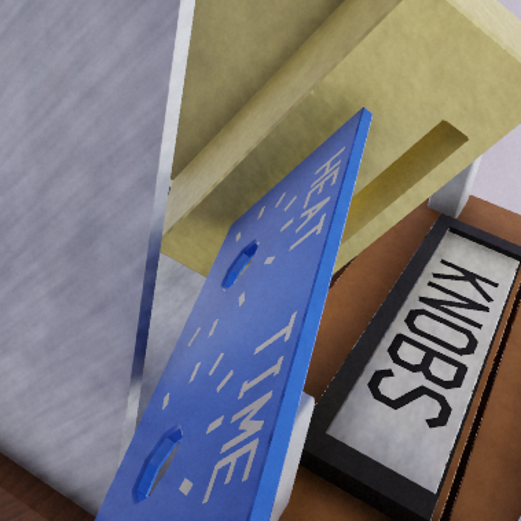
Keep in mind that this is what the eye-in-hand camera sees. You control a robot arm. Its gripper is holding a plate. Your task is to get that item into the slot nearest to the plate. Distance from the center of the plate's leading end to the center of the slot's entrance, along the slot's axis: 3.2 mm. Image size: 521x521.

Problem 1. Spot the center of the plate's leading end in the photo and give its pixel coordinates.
[296, 173]
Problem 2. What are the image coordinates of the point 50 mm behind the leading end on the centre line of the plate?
[232, 343]
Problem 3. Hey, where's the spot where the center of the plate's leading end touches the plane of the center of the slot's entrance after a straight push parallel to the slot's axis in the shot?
[297, 165]
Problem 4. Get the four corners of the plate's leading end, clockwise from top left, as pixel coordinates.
[230, 224], [363, 105], [373, 114], [239, 231]
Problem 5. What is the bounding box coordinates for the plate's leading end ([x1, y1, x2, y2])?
[230, 105, 373, 231]
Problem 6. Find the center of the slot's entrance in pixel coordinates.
[373, 199]
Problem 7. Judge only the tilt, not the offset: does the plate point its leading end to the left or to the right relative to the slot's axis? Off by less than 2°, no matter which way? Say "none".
Right
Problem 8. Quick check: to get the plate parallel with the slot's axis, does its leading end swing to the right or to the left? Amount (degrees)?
Left, 9°
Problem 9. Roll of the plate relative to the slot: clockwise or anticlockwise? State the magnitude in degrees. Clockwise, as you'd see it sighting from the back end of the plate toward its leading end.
0°
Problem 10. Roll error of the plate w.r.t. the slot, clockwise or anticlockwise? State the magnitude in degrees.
0°
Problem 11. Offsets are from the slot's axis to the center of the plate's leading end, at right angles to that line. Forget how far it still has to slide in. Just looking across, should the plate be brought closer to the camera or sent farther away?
farther away
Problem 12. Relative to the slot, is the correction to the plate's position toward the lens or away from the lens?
Away from the lens
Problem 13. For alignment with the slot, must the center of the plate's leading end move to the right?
Yes
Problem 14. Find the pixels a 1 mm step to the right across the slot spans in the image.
3.9
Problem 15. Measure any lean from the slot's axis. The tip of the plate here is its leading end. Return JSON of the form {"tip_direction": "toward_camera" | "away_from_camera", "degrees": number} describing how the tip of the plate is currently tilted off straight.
{"tip_direction": "away_from_camera", "degrees": 2}
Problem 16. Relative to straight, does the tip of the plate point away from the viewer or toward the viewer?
away
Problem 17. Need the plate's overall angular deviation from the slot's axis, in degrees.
10°
